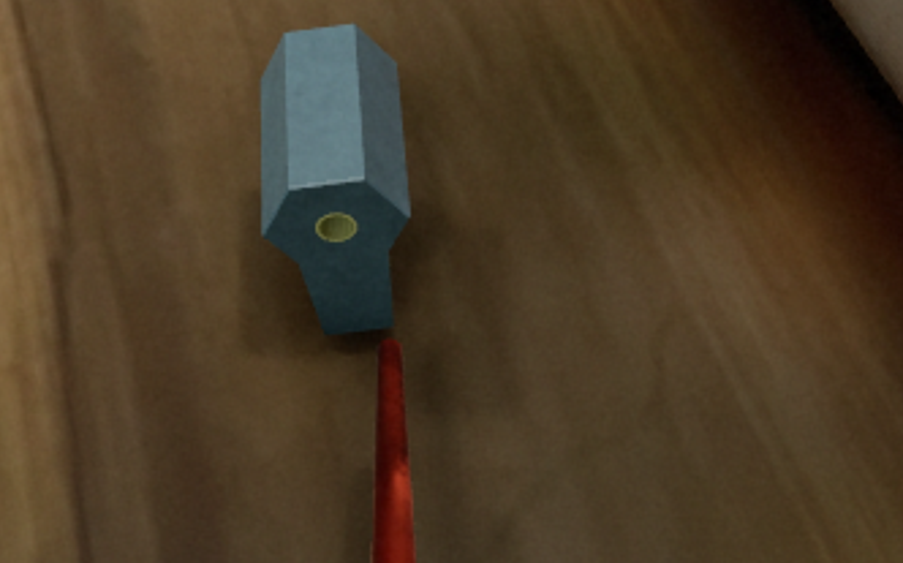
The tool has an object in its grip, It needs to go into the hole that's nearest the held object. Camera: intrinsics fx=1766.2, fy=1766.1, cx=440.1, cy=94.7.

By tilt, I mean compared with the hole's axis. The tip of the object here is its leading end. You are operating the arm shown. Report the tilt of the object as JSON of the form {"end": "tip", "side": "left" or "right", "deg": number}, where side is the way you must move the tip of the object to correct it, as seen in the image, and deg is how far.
{"end": "tip", "side": "left", "deg": 2.7}

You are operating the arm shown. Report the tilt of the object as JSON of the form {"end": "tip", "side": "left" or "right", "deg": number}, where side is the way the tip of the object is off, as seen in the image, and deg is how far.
{"end": "tip", "side": "right", "deg": 2.7}

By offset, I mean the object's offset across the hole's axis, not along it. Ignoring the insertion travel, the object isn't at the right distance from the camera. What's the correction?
Bring it closer to the camera.

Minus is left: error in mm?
6.5 mm

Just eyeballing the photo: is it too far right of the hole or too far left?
It's too far right.

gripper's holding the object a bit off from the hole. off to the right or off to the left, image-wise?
to the right

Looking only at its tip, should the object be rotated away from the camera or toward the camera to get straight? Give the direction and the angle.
Toward the camera, 17.3°

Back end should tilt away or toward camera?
away
